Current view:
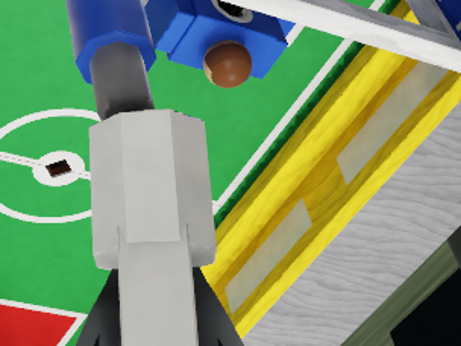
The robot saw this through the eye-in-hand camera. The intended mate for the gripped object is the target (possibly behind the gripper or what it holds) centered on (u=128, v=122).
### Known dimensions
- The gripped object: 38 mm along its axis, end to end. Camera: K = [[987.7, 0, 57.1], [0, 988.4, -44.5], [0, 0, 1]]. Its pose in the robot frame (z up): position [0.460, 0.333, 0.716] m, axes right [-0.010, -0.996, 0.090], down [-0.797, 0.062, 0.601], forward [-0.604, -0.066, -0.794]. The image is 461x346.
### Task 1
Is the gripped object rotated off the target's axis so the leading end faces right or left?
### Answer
Right
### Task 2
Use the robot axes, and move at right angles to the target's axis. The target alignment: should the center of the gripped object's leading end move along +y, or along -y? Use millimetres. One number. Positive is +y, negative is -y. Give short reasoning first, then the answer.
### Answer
Move right ≈ -2.4 mm, along [0.18, -0.98, 0.00]
Move to the far side ≈ 1.5 mm, along [-0.98, -0.18, 0.00]
y: -2.4 × -0.98 + 1.5 × -0.18 = 2.1 mm
=> 2.1
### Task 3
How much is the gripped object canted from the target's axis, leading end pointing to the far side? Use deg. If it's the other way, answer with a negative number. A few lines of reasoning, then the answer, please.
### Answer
If it were straight, the gripped object would be seen about 48° from end-on
It's seen about 69° from end-on
Its tail end leans 69 - 48 = 21° to the far side, so its leading end points to the near side
=> -21
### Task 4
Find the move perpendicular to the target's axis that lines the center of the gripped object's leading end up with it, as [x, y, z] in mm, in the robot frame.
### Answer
[-1.9, 2.1, 0.0]
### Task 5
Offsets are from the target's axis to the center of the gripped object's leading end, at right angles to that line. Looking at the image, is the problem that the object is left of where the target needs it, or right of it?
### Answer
It's right of it.
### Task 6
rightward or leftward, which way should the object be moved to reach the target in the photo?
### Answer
leftward
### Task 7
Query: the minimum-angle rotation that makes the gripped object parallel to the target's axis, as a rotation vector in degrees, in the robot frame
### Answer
[4, 21, 0]
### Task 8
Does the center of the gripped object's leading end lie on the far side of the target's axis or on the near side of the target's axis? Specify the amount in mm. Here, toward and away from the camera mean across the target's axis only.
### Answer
1.5 mm to the near side
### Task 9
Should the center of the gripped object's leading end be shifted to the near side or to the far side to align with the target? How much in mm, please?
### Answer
1.5 mm to the far side
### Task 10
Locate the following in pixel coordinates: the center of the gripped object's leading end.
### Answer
(146, 131)
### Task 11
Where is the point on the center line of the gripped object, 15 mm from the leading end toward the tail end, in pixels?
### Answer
(153, 237)
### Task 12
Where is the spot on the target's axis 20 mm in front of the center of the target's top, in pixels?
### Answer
(151, 236)
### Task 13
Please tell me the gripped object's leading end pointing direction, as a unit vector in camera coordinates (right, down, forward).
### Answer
[-0.01, -0.85, 0.52]
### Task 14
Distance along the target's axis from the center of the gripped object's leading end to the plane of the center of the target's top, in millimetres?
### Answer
3.6 mm
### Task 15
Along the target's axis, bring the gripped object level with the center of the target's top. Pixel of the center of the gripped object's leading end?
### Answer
(142, 112)
